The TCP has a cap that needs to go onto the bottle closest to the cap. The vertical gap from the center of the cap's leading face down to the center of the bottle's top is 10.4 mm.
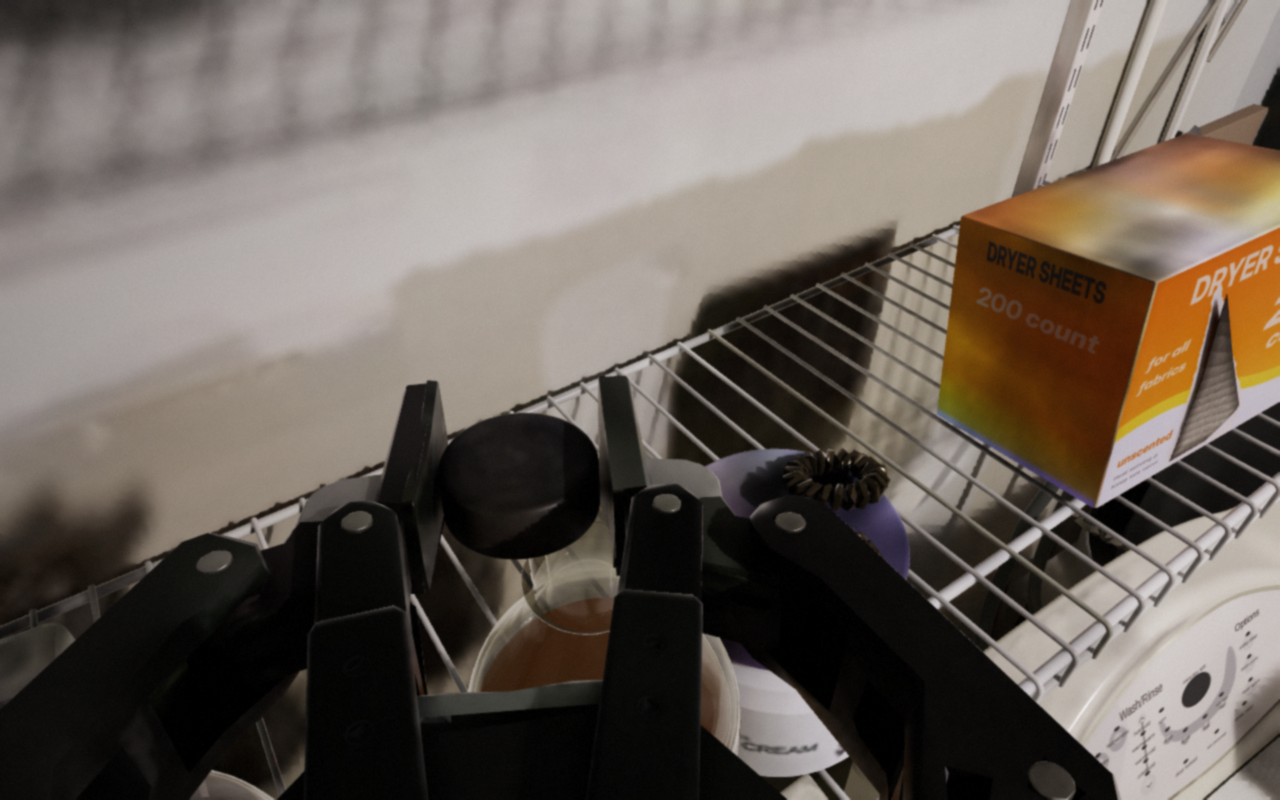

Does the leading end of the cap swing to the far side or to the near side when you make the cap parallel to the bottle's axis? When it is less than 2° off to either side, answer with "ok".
far side

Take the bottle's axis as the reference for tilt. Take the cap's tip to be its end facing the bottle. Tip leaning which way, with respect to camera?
Toward the camera.

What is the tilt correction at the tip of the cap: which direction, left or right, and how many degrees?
Right, 3.1°

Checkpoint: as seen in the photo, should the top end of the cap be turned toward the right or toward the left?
left
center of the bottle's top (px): [586, 535]
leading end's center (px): [522, 502]
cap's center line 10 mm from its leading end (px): [519, 463]
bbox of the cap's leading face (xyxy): [443, 453, 599, 560]
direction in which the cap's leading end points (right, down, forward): [-0.03, 0.81, 0.59]
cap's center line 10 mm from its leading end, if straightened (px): [516, 465]
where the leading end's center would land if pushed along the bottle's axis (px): [528, 537]
